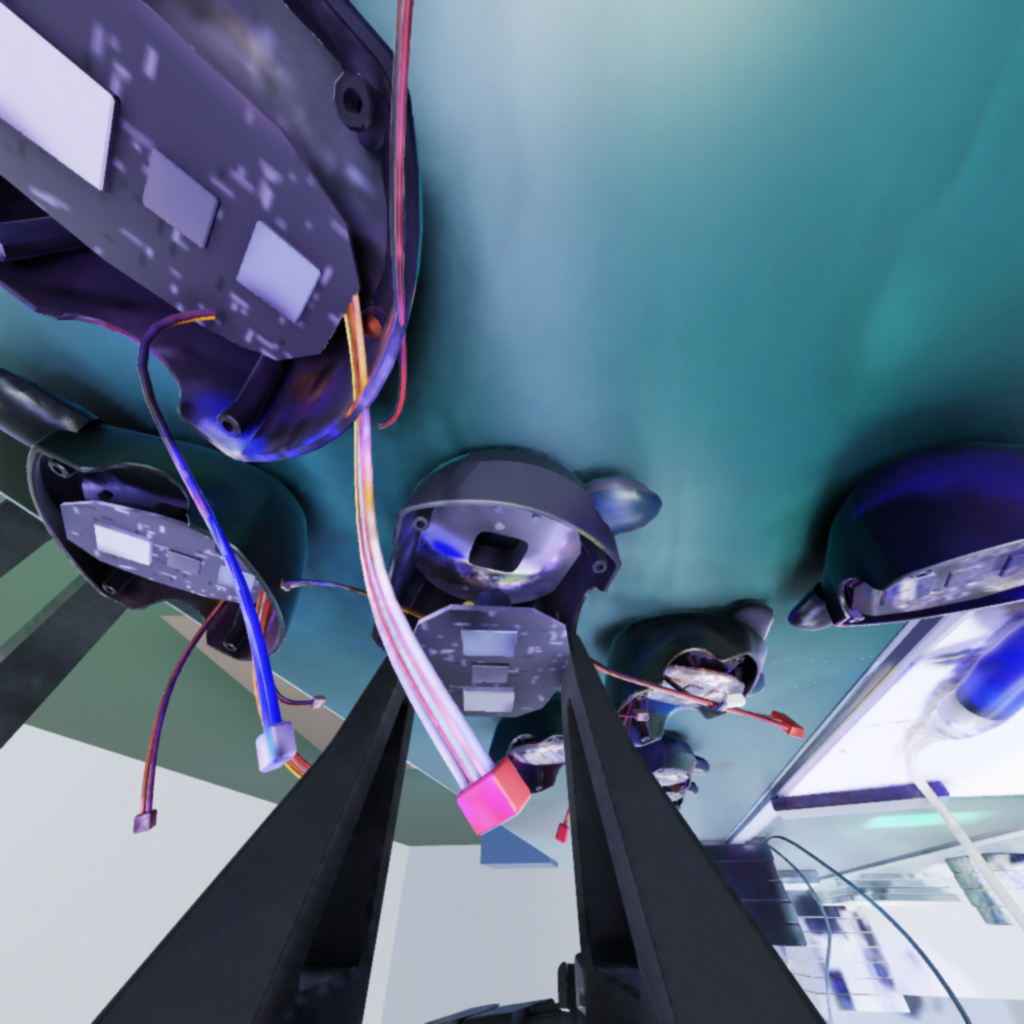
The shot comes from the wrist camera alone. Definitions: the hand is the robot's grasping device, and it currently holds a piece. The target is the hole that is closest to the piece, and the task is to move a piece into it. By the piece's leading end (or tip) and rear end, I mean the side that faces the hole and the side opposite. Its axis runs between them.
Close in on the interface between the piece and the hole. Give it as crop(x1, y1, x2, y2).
crop(380, 450, 690, 760)
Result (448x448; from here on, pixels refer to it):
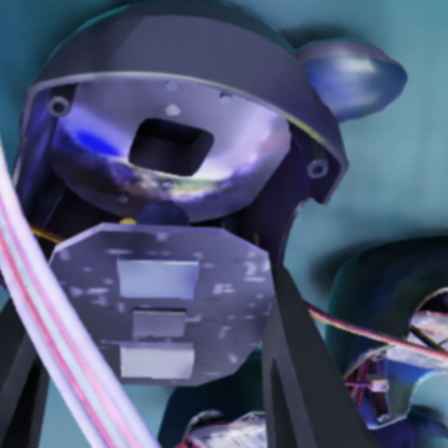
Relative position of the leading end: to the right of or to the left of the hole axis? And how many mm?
left, 0.8 mm
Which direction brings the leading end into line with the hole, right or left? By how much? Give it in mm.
right, 0.8 mm
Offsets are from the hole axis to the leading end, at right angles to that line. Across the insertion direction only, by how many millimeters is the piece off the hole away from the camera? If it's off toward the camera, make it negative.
-9.0 mm
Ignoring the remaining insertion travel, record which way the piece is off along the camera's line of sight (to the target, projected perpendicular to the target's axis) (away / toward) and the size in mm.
Toward, 9.0 mm
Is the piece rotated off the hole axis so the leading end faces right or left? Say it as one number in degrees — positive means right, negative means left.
-1
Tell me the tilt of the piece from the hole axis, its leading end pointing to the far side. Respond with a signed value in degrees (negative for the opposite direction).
0
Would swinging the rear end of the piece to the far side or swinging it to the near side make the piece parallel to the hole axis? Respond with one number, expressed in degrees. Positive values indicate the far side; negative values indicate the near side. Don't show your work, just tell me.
0
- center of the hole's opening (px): [170, 148]
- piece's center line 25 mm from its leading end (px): [158, 325]
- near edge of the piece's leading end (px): [163, 198]
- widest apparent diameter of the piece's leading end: 52 px
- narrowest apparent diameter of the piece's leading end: 30 px
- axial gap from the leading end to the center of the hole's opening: 27.7 mm
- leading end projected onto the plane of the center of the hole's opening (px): [168, 126]
